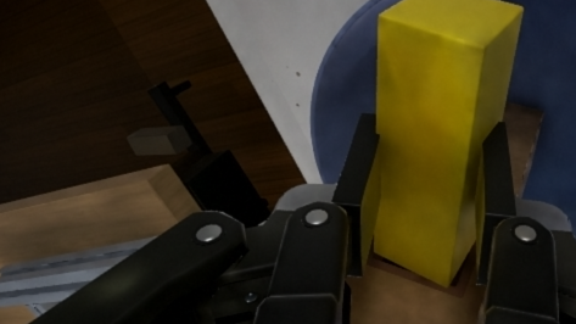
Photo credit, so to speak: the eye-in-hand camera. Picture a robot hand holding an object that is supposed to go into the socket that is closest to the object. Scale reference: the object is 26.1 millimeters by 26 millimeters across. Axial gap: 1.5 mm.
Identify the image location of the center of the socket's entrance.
(428, 239)
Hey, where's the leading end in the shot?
(429, 241)
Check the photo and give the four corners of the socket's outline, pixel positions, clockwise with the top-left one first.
(405, 200), (480, 223), (455, 287), (371, 257)
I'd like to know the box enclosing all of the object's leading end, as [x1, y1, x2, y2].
[372, 200, 481, 289]
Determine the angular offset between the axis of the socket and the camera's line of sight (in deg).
42°
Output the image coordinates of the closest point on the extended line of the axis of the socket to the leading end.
(429, 236)
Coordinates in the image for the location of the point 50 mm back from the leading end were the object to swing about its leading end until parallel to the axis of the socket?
(443, 112)
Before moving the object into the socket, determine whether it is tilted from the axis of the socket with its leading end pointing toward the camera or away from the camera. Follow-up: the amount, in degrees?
away, 2°
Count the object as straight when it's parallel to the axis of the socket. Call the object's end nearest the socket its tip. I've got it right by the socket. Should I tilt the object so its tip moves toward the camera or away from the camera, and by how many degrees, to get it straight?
Tip toward the camera, 2°
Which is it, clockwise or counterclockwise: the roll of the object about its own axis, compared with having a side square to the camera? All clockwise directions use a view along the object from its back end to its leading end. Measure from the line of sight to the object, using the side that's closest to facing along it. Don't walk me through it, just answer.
clockwise
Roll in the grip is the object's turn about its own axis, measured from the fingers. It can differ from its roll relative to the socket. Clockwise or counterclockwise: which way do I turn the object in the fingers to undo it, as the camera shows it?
counterclockwise
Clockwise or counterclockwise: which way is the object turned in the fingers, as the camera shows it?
clockwise
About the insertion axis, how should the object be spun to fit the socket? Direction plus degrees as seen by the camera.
CCW 7°
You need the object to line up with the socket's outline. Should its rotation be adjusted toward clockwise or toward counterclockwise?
It should be adjusted toward counterclockwise.
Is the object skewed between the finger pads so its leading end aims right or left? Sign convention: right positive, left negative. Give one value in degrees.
-2
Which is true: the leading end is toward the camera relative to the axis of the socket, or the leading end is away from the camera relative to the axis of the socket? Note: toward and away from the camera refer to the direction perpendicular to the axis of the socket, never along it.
toward
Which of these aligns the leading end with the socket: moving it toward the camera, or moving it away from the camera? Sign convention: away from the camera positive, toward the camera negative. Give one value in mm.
1.9
